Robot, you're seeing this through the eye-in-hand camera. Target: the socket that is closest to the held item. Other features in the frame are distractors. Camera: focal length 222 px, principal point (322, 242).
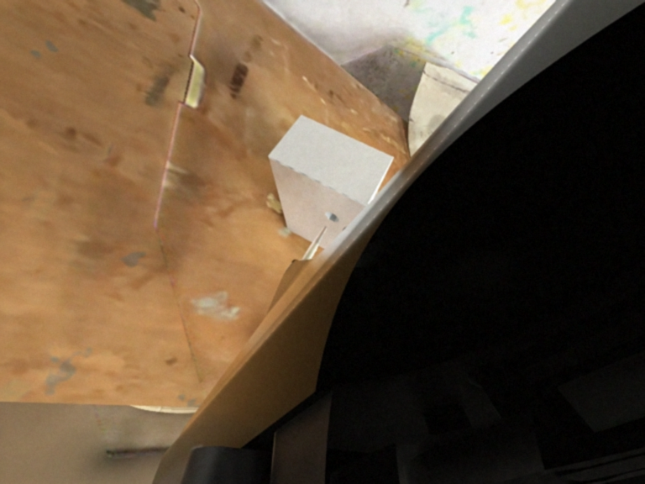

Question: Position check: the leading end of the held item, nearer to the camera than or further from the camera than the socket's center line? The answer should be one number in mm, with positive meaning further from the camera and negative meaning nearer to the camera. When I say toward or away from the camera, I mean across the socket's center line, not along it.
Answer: -1.6

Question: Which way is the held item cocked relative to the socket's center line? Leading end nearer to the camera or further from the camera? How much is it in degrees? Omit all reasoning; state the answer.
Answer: further, 3°

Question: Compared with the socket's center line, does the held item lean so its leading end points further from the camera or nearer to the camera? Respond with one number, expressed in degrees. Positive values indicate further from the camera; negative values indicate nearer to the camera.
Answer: 3
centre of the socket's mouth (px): (332, 217)
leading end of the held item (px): (326, 226)
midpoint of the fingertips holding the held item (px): (305, 263)
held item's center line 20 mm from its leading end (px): (308, 255)
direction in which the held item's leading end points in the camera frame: [0.47, -0.81, 0.36]
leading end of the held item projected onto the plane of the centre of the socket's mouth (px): (332, 215)
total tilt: 3°
